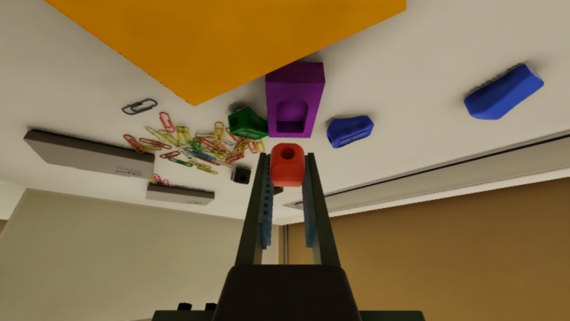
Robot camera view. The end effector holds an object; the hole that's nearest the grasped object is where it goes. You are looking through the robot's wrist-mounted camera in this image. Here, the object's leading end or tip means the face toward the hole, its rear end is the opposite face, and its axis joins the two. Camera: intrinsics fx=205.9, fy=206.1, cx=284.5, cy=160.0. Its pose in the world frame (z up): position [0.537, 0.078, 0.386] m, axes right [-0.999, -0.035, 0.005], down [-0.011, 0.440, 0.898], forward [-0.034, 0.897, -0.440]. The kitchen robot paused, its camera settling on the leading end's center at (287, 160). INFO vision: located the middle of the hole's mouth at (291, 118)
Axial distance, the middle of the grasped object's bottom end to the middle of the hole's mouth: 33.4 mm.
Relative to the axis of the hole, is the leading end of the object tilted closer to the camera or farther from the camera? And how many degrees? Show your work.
Leading end at (287, 160)
10 mm back along its center line: (287, 174)
If it were straight, that would be at (287, 175)
The difference has a component of 0.7 px closer to the camera
At about 0.64 px/mm, that's 0.7 / 0.64 = 1.1 mm
Its rear end leans asin(1.1 / 10) = 6° that way, so its leading end points farther from the camera
So: 6 deg farther
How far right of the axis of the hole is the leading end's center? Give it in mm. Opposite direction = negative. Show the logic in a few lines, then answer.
Leading end at (287, 160), hole at (291, 118)
Gap along the axis ≈ 33.4 mm
Pushed straight in, it lands at (286, 116)
Its miss has a component of 4.5 px left
Scale that way ≈ 1.44 px/mm
Offset = 4.5 / 1.44 = 3.1 mm
So: -3.1
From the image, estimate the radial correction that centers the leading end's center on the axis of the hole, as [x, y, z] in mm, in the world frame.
[-3.2, 1.7, 0.0]
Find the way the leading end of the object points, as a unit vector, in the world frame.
[-0.03, 0.11, -0.99]
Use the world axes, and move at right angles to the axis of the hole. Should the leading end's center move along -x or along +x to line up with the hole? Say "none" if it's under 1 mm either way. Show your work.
Move right ≈ 3.1 mm, along [-1.00, -0.06, 0.00]
Move farther from the camera ≈ 1.9 mm, along [-0.06, 1.00, 0.00]
x: 3.1 × -1.0 + 1.9 × -0.06 = -3.2 mm
So: -x
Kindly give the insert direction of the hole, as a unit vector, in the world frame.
[0.00, 0.00, -1.00]
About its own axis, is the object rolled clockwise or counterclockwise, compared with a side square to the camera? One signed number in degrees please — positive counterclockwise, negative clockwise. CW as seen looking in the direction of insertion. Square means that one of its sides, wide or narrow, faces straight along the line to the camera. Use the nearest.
-1
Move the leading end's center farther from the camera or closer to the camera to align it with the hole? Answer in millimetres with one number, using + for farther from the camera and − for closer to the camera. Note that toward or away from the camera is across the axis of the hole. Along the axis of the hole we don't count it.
1.9
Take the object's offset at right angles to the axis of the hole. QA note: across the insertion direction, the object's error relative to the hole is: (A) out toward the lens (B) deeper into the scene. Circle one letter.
A
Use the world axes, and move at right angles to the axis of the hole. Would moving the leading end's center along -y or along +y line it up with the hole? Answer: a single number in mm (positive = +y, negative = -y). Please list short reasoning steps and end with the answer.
Move right ≈ 3.1 mm, along [-1.00, -0.06, 0.00]
Move farther from the camera ≈ 1.9 mm, along [-0.06, 1.00, 0.00]
y: 3.1 × -0.06 + 1.9 × 1.0 = 1.7 mm
So: 1.7
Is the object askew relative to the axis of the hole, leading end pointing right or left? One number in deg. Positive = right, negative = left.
1
